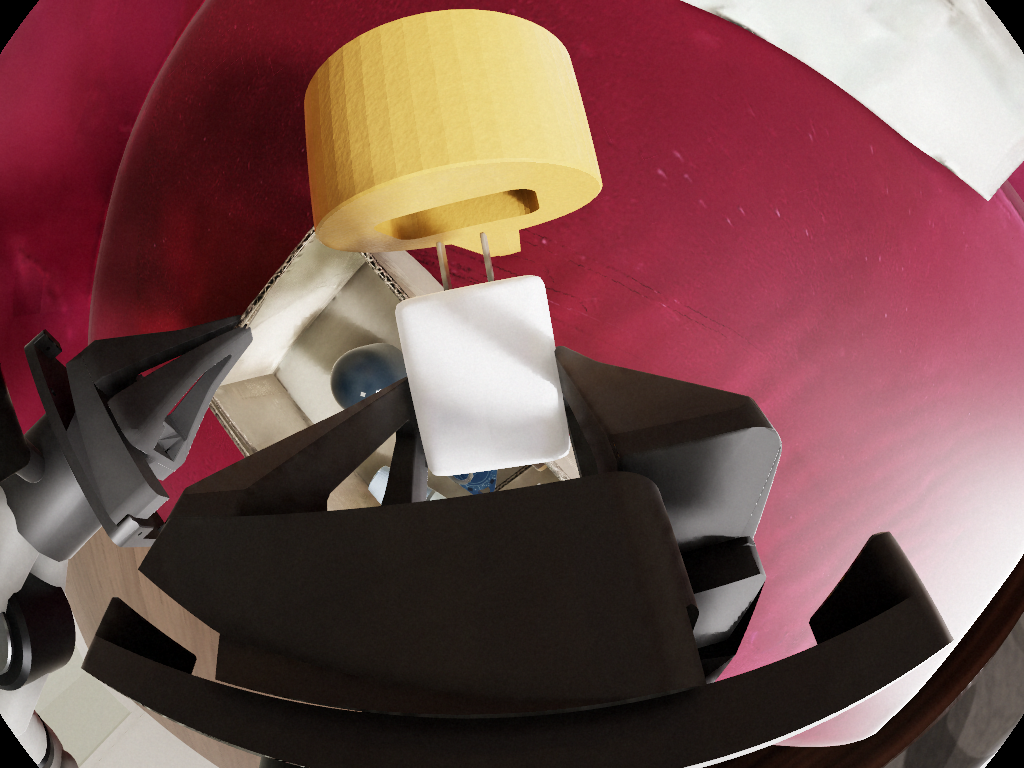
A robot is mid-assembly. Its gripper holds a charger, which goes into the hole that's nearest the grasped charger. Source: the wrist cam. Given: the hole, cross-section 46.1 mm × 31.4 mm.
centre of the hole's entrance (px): (460, 216)
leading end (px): (461, 238)
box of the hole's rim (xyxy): [365, 185, 540, 241]
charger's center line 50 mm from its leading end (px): (492, 408)
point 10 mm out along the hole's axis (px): (465, 248)
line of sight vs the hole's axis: 76°
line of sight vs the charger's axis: 78°
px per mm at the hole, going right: 3.4
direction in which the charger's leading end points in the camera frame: [-0.17, -0.97, -0.16]
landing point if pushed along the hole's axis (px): (457, 215)
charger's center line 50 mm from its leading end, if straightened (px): (492, 408)

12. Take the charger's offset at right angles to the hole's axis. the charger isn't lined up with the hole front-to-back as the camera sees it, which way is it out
forward, toward the camera

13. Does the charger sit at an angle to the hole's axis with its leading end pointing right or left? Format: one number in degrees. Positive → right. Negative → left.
0

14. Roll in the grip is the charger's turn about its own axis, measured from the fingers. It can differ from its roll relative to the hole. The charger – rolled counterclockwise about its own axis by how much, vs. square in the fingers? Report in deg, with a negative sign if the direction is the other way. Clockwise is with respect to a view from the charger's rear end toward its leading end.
-1

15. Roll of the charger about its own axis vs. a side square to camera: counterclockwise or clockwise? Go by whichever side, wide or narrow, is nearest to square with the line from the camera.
counterclockwise

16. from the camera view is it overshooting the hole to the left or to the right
to the left

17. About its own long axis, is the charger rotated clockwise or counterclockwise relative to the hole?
clockwise

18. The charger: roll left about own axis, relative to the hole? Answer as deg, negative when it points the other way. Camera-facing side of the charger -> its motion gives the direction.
-4
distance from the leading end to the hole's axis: 3 mm
